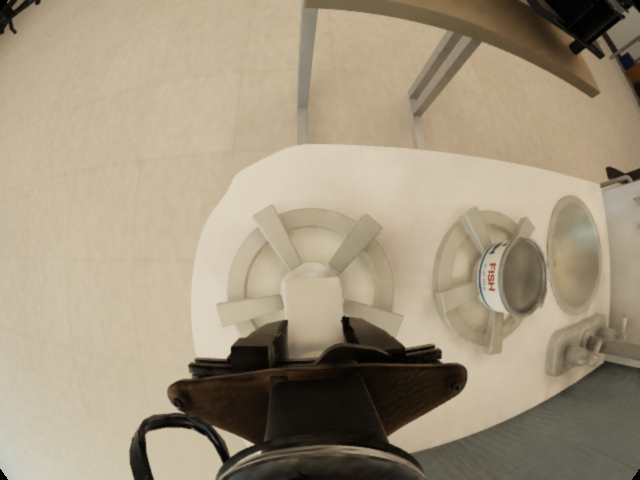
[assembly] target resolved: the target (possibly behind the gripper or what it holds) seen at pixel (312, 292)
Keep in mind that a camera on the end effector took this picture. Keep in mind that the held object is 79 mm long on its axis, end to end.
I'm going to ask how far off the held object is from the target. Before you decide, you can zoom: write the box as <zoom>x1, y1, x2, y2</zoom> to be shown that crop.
<zoom>230, 240, 360, 370</zoom>
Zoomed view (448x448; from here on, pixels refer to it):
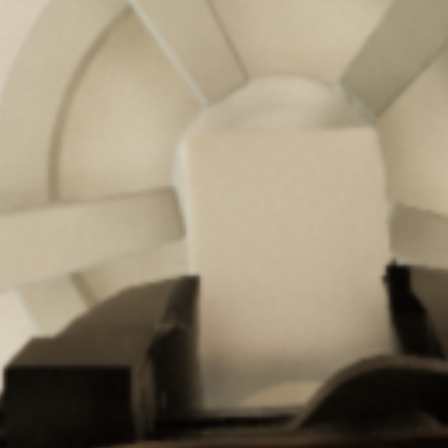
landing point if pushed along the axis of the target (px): (276, 201)
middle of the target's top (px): (282, 182)
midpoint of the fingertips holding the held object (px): (294, 342)
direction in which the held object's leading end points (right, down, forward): [-0.07, -0.31, 0.95]
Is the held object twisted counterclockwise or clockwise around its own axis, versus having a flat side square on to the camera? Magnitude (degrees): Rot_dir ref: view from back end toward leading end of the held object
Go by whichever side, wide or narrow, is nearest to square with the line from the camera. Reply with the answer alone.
clockwise, 2°
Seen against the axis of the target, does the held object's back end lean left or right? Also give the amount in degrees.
left, 1°
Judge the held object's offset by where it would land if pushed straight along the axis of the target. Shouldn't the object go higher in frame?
Yes
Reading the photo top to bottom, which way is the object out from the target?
Toward the bottom
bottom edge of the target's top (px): (282, 260)
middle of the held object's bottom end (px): (283, 214)
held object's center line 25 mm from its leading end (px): (289, 289)
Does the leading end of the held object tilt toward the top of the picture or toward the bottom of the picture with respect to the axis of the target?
up
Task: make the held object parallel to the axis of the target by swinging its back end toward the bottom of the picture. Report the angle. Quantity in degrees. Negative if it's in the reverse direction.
-24
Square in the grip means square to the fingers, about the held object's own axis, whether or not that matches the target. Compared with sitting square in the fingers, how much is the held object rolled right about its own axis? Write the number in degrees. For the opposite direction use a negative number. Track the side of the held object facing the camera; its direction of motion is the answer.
+2
